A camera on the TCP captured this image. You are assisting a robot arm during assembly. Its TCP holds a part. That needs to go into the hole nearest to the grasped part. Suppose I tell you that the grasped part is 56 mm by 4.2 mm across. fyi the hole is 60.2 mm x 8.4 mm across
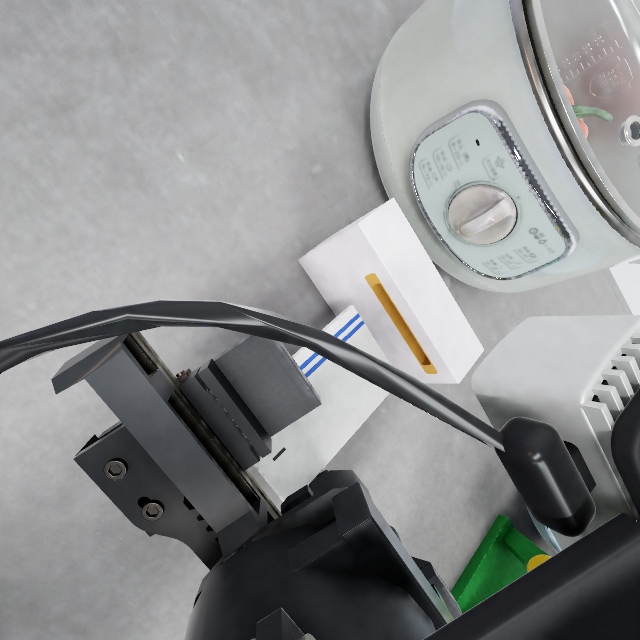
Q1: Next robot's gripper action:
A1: Move the part 4 mm right and 6 mm towards the camera. Then slide it straight in.

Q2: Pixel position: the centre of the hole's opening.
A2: [401, 325]

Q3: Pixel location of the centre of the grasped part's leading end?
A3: [376, 343]

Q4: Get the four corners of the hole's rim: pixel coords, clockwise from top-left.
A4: [370, 285], [379, 282], [431, 364], [421, 365]

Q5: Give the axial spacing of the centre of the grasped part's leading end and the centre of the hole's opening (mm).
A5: 18 mm

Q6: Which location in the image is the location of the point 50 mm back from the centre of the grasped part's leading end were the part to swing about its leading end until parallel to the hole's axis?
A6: [320, 400]

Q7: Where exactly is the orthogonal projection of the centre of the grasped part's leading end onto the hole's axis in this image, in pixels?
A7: [384, 343]
